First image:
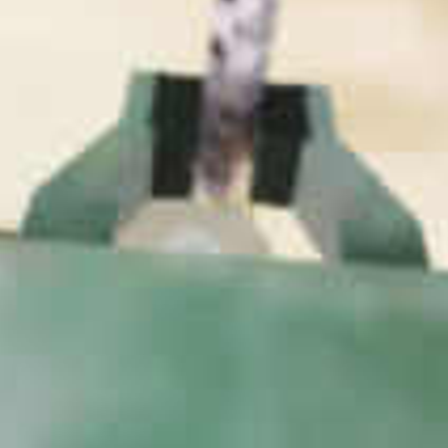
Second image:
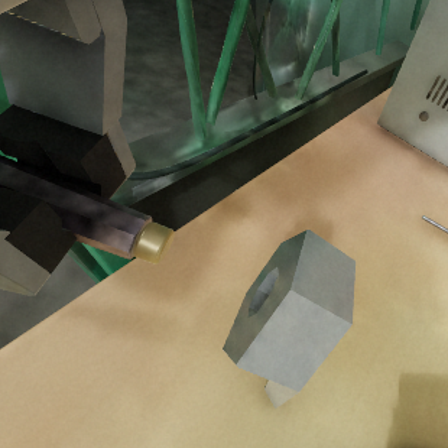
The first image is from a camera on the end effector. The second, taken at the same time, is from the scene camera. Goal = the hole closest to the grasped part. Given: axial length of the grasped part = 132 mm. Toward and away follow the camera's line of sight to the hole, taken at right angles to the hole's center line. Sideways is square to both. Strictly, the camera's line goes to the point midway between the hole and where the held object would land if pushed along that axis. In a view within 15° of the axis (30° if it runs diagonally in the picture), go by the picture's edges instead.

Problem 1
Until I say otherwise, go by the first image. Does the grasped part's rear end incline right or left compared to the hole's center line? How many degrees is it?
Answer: 8° left
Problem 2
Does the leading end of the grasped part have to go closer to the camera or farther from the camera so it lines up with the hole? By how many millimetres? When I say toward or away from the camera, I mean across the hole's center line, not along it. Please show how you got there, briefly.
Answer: The first image: leading end at x=215, y=188, hole at x=189, y=261
The second image: leading end at x=167, y=247, hole at x=263, y=291
Let g be the gap along the axis, d the offset away from the first image's camera, and s the offset to the right in the first image
s ≈ -1.5 mm
In the first image it looks 15.2 mm out along the axis: 0.34 g + 0.94 d + 0.01 s = 15.2
In the second image it looks 27.2 mm out along the axis: 0.97 g + 0.23 d + 0.01 s = 27.2
Solving: g = 26.5 mm, d = 6.6 mm
Answer: 6.6 mm closer
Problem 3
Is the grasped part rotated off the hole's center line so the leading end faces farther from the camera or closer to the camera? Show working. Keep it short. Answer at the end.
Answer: If it were straight, the grasped part would be seen about 25° from end-on
It's seen about 29° from end-on
Its rear end leans 29 - 25 = 4° farther from the camera, so its leading end points closer to the camera
Answer: closer
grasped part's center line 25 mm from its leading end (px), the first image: x=226, y=123
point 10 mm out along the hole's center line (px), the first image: x=196, y=246
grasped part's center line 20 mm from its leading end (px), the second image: x=77, y=213
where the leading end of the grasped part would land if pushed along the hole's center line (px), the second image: x=255, y=294
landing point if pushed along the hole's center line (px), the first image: x=195, y=233
